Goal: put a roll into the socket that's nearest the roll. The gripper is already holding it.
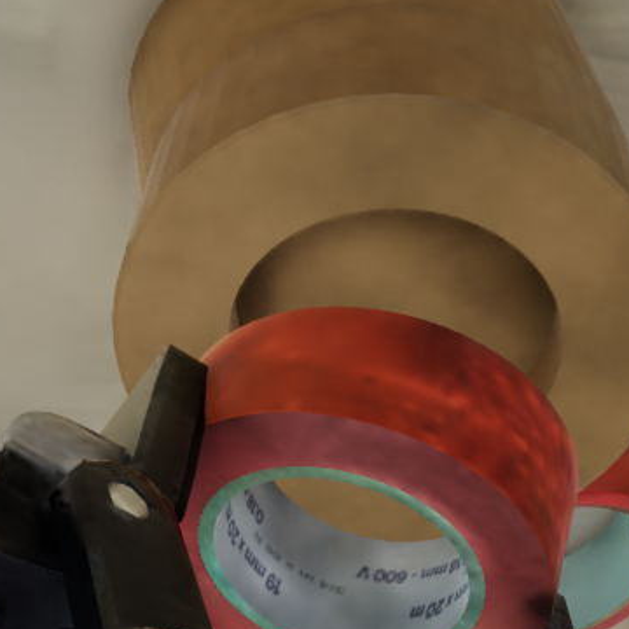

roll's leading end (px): (376, 456)
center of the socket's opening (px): (395, 348)
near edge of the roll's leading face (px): (373, 300)
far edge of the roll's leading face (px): (379, 586)
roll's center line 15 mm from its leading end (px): (351, 543)
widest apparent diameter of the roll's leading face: 405 px
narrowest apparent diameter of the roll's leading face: 273 px
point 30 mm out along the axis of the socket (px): (395, 475)
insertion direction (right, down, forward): [-0.02, -0.55, 0.84]
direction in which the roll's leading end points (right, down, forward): [0.18, -0.60, 0.78]
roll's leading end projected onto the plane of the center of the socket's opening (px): (379, 285)
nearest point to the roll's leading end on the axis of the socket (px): (395, 524)
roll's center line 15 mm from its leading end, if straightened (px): (375, 538)

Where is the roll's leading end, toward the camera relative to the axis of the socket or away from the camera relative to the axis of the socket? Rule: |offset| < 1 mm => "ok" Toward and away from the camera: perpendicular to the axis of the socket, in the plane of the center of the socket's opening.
toward

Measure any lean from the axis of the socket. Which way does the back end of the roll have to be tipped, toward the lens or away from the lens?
Toward the lens

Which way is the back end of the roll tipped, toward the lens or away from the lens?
Away from the lens

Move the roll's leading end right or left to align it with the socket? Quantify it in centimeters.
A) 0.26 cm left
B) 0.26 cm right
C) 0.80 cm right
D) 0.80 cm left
B

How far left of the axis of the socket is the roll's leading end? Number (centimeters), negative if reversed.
+0.26

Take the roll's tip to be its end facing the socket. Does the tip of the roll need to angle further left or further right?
Further left

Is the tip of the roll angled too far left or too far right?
Too far right
